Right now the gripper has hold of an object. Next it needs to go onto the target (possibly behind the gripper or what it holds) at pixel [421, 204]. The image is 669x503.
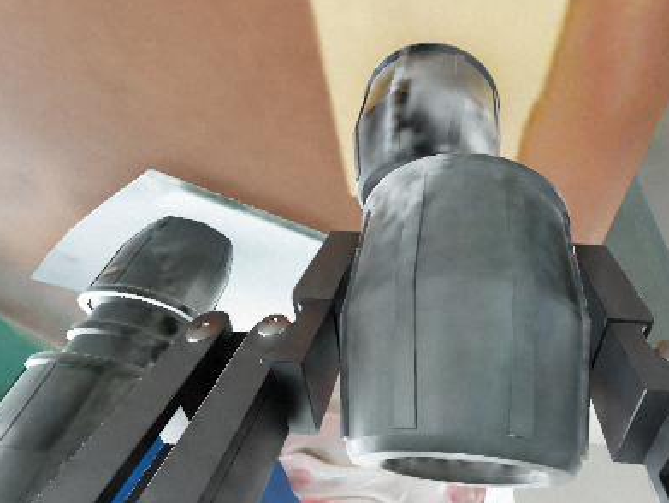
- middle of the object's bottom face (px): x=463, y=229
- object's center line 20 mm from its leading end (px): x=462, y=309
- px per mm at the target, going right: 3.8
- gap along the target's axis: 11.0 mm
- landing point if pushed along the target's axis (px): x=463, y=196

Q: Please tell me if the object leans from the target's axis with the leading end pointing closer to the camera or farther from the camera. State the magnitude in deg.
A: 0°

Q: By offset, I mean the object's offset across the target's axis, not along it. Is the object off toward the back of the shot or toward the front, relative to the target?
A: Toward the front

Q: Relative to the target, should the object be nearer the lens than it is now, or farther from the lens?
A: Farther
